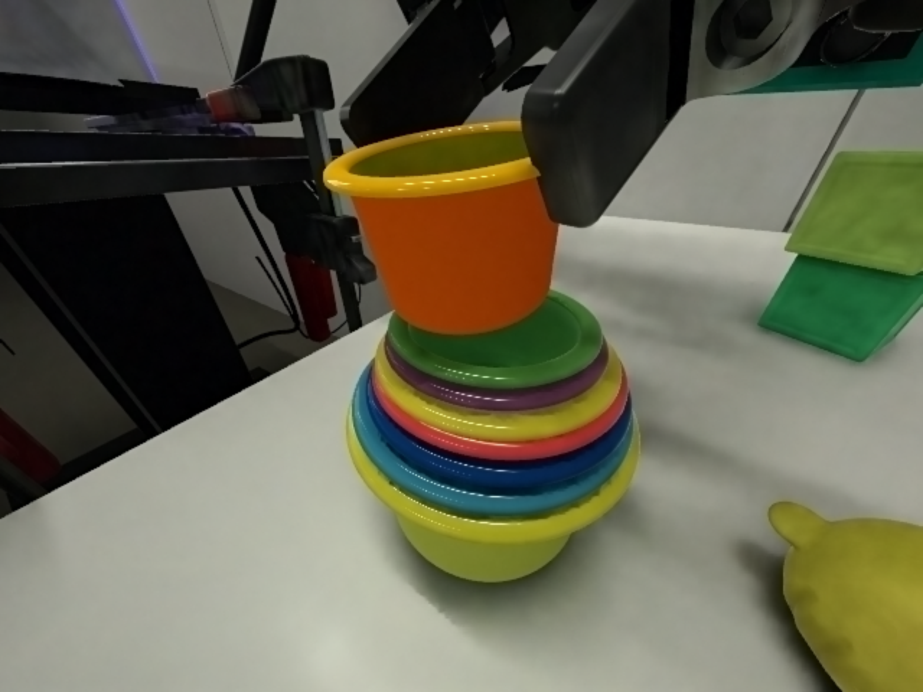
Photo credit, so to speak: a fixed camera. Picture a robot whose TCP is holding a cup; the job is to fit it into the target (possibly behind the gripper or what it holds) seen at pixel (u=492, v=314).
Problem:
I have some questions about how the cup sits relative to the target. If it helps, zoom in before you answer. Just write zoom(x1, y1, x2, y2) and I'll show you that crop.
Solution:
zoom(270, 130, 630, 490)
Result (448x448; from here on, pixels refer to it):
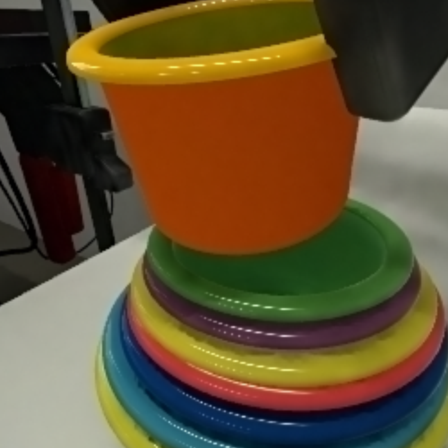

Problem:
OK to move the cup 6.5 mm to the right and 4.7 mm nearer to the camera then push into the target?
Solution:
Not yet. Swing the cup's top 6 degrees to the right and 10 degrees further from the camera, pivoting on its lower end. Then make that move, and push it straight in.

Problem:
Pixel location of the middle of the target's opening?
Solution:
(277, 229)

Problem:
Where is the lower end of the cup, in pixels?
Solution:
(248, 200)

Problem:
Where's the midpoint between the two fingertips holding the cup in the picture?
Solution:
(201, 62)

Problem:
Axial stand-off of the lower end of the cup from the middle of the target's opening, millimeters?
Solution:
4.5 mm

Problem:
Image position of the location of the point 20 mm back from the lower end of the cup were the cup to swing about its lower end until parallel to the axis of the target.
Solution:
(249, 101)

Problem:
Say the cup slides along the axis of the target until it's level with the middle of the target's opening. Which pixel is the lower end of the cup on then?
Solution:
(248, 219)

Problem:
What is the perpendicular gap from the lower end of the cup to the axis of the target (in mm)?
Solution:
8.0 mm
